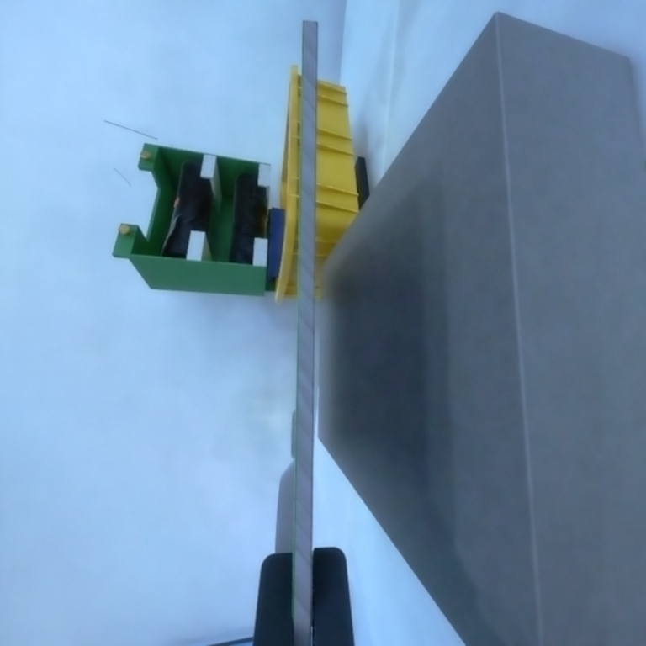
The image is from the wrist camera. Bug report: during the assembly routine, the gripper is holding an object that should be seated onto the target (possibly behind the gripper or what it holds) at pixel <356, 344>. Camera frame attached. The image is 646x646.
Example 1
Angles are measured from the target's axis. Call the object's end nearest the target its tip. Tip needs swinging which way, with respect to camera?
Away from the camera.

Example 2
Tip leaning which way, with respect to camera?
Toward the camera.

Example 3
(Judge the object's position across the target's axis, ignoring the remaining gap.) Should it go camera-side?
No.

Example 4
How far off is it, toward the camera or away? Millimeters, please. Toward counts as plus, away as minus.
+9.9 mm

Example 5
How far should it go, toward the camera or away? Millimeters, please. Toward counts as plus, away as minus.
-9.9 mm

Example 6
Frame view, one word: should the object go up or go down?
up

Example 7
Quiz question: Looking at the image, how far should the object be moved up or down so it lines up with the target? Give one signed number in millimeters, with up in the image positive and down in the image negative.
+10.1 mm
